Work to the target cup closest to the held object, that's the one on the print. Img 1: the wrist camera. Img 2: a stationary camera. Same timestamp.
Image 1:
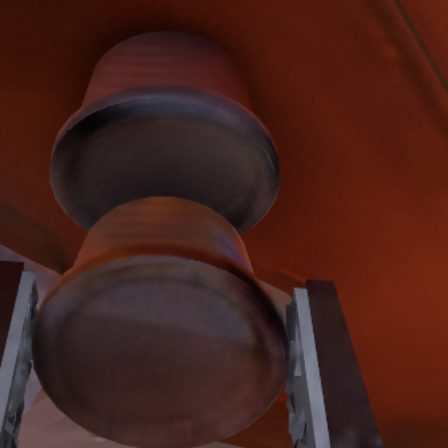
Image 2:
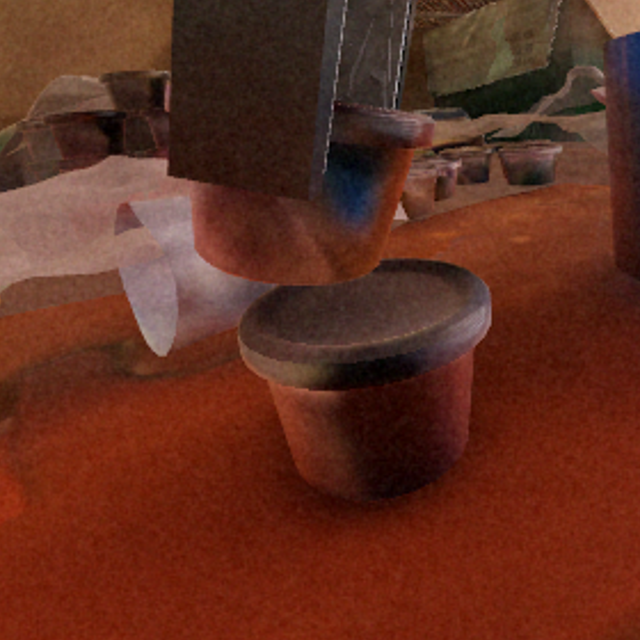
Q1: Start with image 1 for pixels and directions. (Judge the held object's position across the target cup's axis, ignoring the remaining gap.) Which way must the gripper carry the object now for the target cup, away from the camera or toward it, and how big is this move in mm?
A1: Toward the camera, 12 mm.
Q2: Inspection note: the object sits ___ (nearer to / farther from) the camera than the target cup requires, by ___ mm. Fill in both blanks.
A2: Farther from, 12 mm
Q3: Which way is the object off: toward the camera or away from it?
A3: Away from the camera, 12 mm.
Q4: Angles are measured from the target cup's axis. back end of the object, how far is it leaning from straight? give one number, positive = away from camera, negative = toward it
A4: -14°
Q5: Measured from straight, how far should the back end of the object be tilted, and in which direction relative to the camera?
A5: 14°, away from the camera
